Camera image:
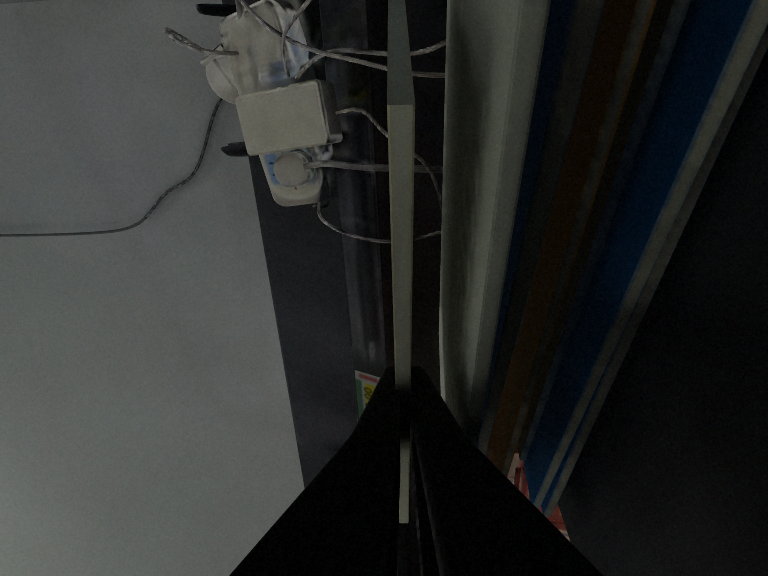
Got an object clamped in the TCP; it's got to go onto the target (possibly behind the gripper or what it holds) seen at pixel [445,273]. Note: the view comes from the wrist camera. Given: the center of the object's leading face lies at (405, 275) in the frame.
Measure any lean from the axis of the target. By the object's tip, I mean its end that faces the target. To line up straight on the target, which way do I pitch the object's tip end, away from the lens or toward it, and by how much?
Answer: Toward the lens, 4°
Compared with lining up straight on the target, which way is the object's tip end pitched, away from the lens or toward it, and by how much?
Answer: Away from the lens, 4°
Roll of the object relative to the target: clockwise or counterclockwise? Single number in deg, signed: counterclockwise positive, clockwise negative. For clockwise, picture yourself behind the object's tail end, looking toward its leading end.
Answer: -1
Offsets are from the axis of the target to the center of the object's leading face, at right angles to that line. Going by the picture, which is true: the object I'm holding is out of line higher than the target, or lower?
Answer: lower
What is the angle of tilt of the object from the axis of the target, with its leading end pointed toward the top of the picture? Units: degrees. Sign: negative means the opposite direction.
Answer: +1
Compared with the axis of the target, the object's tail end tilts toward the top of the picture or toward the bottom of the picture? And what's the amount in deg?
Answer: Down, 1°
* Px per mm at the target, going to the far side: 0.1
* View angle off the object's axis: 89°
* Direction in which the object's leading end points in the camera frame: [1.00, -0.01, -0.04]
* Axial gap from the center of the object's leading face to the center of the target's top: 13.7 mm
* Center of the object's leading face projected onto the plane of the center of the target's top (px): (448, 275)
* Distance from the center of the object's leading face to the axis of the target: 24.1 mm
